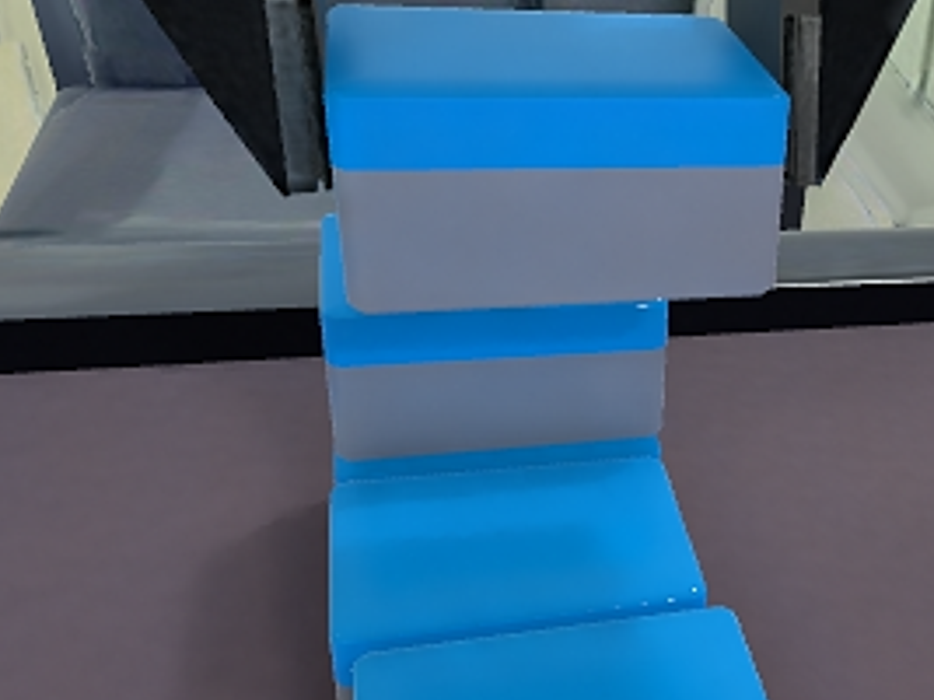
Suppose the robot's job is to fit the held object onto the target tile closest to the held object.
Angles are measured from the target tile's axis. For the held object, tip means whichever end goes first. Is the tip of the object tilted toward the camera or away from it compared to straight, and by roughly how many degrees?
Toward the camera, 2°
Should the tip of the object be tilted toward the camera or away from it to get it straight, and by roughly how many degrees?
Away from the camera, 2°
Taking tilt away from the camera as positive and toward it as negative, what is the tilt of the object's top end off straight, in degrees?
+2°
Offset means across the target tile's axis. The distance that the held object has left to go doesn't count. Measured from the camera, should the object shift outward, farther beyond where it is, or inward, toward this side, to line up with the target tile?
Inward
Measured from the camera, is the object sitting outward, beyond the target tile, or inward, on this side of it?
Outward
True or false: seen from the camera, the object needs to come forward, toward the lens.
True
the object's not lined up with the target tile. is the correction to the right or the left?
to the left
